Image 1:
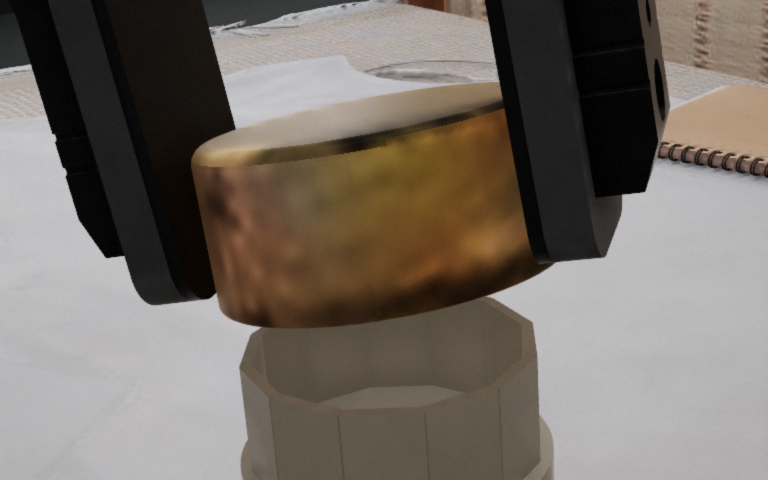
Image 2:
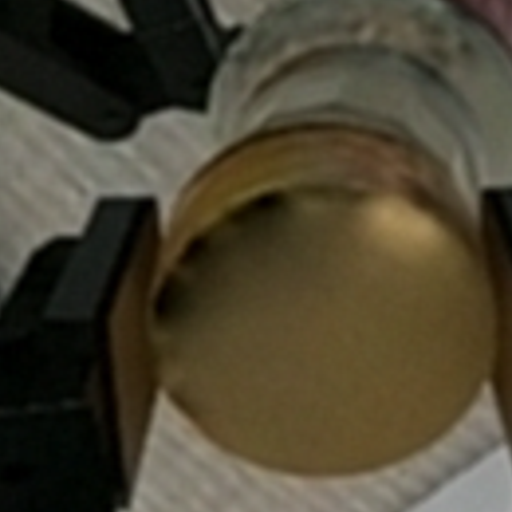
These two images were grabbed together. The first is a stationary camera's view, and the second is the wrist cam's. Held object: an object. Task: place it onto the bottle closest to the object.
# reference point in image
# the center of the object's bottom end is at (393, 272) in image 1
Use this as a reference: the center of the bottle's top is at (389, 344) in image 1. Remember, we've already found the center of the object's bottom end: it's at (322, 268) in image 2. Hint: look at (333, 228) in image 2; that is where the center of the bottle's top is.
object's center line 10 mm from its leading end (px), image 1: (377, 188)
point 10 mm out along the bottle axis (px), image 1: (382, 264)
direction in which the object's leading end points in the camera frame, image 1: [0.18, 0.96, 0.21]
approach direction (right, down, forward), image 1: [0.07, 0.94, 0.35]
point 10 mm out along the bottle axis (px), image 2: (322, 257)
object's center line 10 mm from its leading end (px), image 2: (322, 309)
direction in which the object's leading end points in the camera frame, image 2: [-0.02, -0.26, 0.96]
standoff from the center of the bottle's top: 8.1 mm
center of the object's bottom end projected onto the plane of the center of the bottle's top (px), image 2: (331, 245)
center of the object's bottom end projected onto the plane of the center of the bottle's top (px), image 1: (397, 336)

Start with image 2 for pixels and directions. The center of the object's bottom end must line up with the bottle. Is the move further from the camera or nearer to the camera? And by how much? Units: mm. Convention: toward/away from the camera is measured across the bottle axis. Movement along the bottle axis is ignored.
2.3 mm nearer

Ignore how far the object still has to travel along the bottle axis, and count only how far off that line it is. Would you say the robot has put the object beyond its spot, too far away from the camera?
Yes

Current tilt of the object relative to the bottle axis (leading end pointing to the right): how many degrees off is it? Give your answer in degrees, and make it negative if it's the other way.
-9.9

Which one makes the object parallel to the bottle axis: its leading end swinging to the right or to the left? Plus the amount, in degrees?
9.9° right

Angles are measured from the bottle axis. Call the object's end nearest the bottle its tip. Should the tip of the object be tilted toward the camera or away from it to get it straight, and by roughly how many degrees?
Away from the camera, 2.6°

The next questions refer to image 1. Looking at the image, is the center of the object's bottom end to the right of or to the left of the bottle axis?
right

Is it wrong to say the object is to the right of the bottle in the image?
No
